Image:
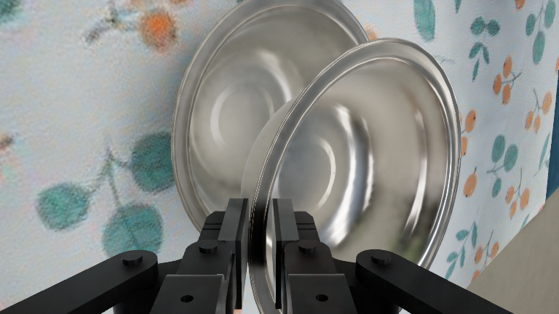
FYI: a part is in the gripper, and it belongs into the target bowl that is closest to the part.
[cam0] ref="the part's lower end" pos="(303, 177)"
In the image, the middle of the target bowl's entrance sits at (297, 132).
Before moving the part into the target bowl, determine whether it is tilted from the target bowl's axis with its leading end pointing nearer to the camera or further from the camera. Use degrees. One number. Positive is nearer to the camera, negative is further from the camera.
0.1
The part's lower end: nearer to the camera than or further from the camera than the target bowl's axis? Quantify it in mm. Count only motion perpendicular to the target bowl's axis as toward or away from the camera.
8 mm further
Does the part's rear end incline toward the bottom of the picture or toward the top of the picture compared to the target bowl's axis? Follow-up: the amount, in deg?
0.1° up
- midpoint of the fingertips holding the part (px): (260, 231)
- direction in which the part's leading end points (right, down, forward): [-0.65, -0.21, 0.73]
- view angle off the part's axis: 46.6°
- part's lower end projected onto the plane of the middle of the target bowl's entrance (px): (295, 175)
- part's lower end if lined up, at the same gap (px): (305, 134)
